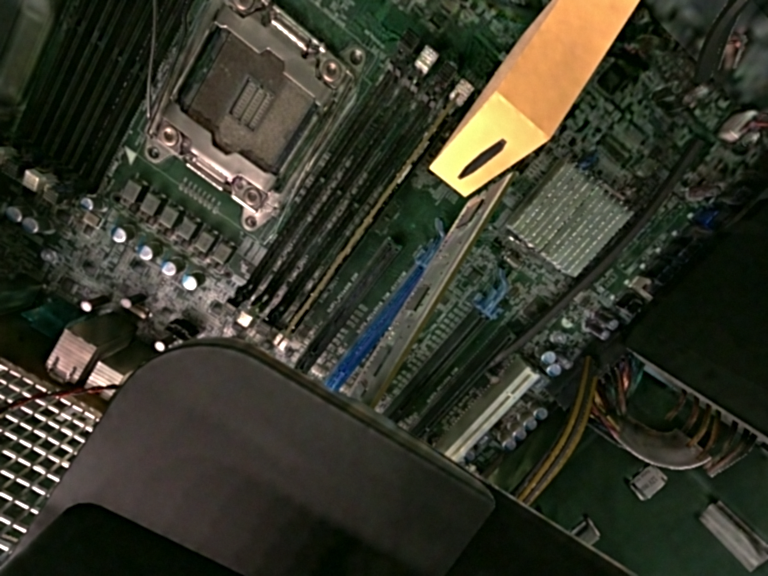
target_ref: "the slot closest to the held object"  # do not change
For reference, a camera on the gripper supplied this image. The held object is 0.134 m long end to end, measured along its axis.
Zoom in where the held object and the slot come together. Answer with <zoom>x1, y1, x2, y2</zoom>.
<zoom>170, 90, 610, 530</zoom>
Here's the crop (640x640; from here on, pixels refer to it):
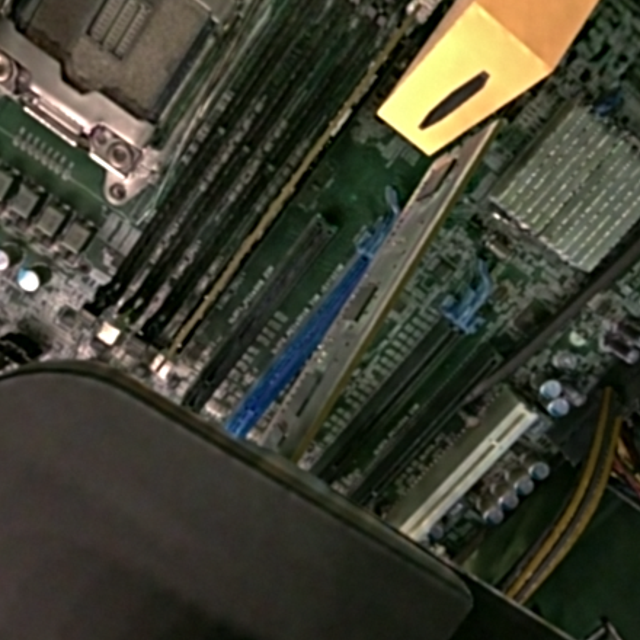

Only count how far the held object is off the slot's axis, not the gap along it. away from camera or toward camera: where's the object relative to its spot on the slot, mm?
toward camera, 3.3 mm

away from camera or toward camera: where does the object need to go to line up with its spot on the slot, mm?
away from camera, 3.3 mm

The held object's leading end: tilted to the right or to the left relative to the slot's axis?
Left

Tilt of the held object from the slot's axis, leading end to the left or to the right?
Left

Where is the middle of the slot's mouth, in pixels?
[448, 105]

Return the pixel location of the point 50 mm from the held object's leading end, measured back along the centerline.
[359, 315]

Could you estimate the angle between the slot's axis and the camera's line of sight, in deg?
57 degrees

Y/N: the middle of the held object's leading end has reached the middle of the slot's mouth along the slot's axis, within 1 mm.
No

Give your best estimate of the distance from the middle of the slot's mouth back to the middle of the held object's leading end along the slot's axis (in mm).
8.5 mm

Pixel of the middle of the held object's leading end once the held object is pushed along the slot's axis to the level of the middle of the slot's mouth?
[483, 117]
